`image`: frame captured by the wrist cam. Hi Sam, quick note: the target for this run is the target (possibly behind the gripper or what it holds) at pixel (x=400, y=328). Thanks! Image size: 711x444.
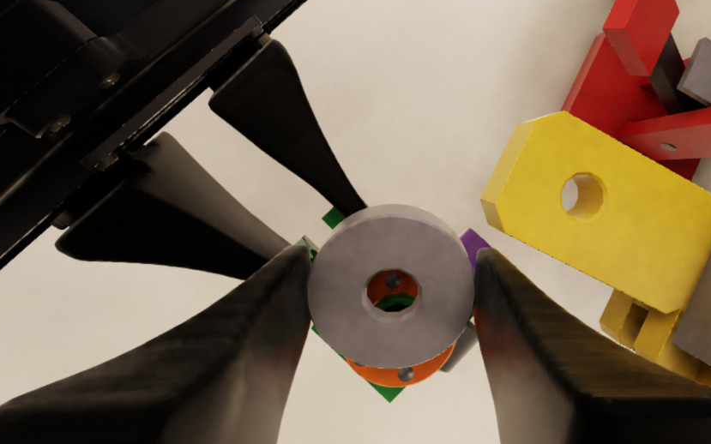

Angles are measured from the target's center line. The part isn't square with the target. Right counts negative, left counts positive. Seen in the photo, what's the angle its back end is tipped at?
6.6°

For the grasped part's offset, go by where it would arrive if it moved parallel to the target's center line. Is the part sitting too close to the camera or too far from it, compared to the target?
Too close

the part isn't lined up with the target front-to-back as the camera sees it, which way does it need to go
back, away from the camera

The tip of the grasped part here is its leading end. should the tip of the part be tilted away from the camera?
yes
